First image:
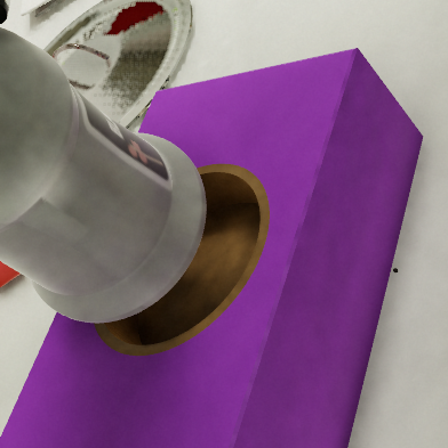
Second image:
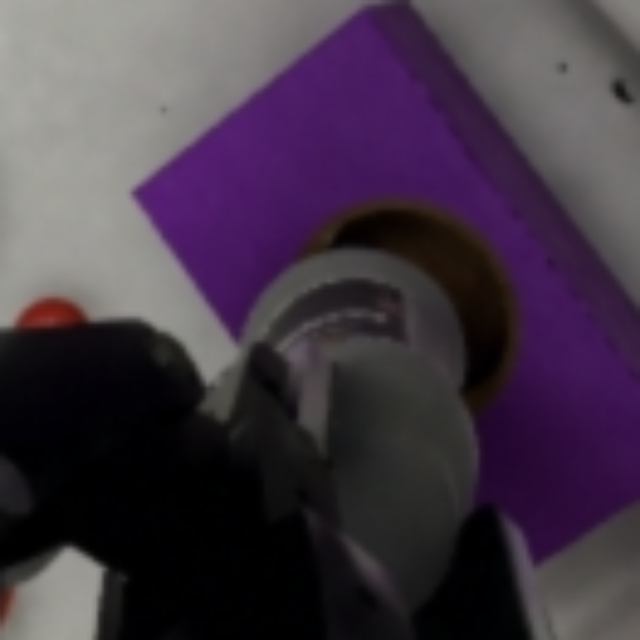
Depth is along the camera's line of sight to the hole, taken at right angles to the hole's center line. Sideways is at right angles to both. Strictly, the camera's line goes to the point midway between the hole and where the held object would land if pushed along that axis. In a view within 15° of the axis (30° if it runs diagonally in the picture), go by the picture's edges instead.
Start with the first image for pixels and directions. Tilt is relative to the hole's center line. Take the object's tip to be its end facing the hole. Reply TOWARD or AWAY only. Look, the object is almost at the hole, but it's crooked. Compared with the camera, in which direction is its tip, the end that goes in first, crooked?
AWAY
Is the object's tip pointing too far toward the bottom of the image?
No
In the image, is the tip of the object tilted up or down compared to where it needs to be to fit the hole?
up
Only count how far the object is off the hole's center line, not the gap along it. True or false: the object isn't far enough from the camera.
False
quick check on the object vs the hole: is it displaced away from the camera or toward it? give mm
away from the camera, 7 mm
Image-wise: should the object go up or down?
Up
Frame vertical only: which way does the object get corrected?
Toward the top
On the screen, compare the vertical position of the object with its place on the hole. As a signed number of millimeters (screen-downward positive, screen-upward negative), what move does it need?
-3 mm
